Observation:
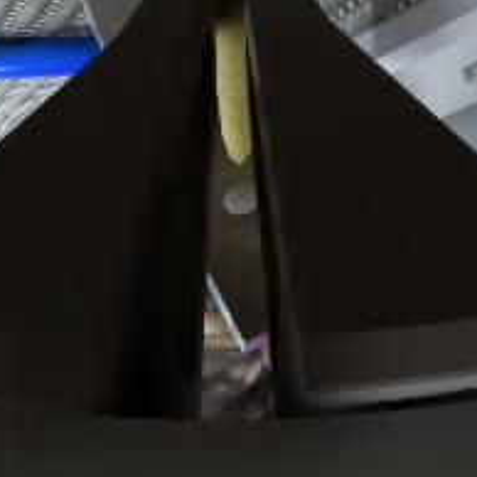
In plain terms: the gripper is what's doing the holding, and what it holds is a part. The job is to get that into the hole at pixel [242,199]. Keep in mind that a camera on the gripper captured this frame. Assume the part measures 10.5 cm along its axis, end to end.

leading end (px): (240, 160)
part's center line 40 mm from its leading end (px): (231, 23)
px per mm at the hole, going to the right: 5.4
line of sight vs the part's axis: 32.3°
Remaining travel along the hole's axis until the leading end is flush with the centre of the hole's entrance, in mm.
Hard to tell when looking along the axis: about 0 to 13 mm. A side view would settle it.
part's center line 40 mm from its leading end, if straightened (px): (239, 82)
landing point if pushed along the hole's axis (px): (240, 162)
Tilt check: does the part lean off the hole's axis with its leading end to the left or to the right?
right
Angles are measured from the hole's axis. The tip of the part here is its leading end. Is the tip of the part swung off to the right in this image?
Yes.
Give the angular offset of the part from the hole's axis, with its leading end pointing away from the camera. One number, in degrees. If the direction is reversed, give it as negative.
-15.5
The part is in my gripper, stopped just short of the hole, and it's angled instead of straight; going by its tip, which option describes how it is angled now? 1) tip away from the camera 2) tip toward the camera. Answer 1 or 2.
2
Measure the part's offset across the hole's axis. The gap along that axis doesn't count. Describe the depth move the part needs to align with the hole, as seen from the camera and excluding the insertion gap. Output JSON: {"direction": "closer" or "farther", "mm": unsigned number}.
{"direction": "closer", "mm": 7.5}
